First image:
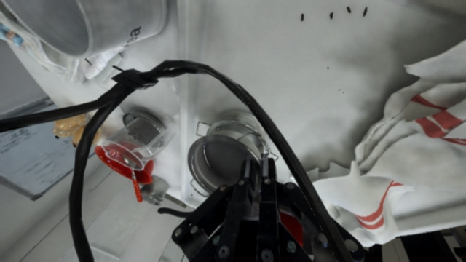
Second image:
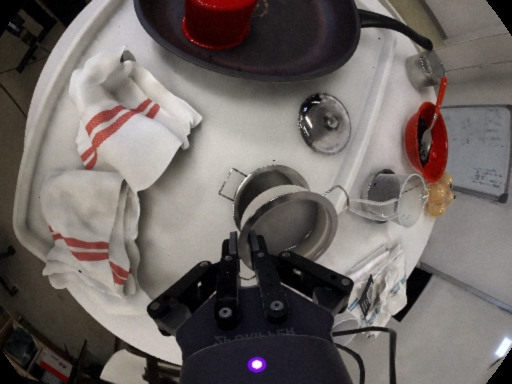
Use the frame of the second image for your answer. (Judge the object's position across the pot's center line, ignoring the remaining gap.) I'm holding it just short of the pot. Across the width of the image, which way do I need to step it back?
To the right.

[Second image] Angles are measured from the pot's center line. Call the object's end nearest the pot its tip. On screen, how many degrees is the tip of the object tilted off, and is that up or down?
17°, up

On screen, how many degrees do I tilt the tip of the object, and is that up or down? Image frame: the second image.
17°, down

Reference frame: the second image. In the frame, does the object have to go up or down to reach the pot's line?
It has to go up in the frame.
